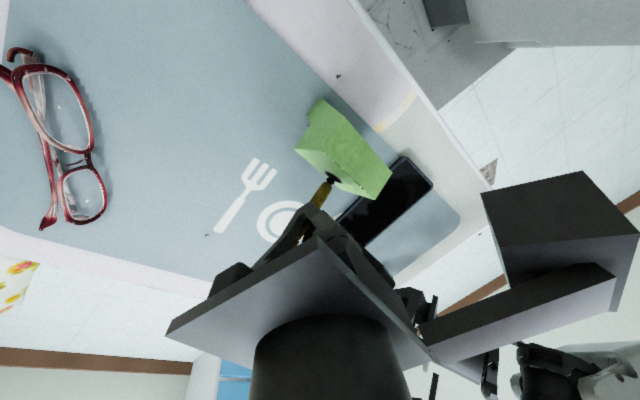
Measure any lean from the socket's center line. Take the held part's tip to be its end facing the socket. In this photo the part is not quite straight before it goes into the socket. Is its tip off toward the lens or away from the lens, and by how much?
Away from the lens, 21°
